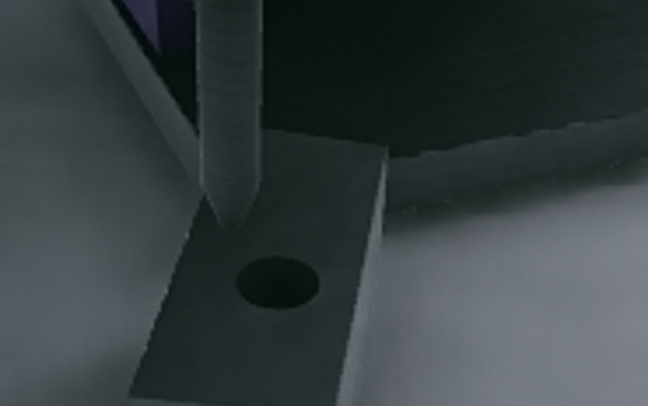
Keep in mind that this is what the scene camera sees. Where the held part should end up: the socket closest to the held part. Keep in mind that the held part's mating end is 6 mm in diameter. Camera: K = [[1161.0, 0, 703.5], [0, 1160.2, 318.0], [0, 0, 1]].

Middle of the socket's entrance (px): (278, 282)
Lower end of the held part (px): (230, 225)
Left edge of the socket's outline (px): (235, 282)
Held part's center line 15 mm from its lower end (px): (229, 116)
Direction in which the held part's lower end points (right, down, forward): [-0.26, 0.71, 0.65]
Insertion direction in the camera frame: [-0.24, 0.72, 0.65]
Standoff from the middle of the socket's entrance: 8 mm
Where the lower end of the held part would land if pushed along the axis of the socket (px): (232, 276)
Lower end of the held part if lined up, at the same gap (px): (278, 232)
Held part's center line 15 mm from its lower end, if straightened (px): (227, 115)
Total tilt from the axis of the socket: 1°
